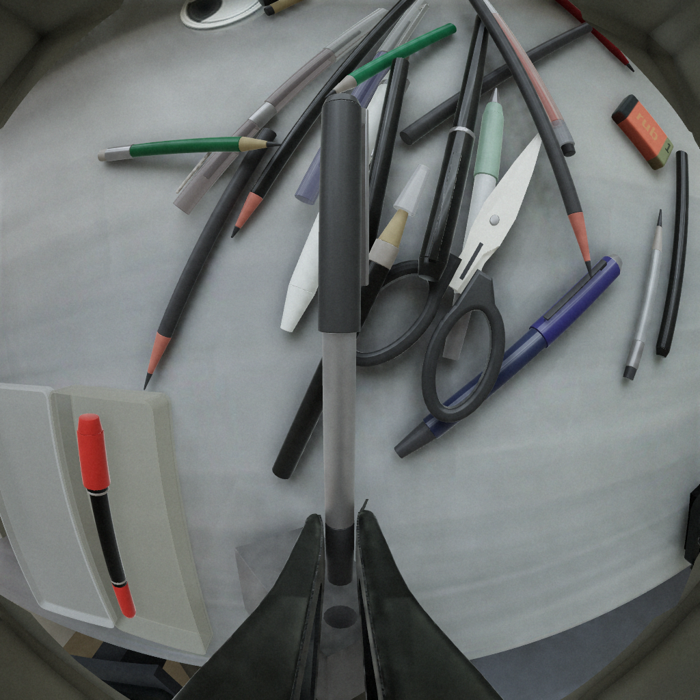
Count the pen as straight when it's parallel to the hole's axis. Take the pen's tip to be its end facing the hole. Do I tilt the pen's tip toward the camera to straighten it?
Yes.

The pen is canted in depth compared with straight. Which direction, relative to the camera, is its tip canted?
Away from the camera

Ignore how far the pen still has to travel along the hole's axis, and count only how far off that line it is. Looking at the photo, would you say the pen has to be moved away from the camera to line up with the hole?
No

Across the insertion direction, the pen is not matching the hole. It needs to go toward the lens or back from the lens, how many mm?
Toward the lens, 3.9 mm.

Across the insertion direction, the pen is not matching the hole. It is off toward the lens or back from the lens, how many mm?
Back from the lens, 3.9 mm.
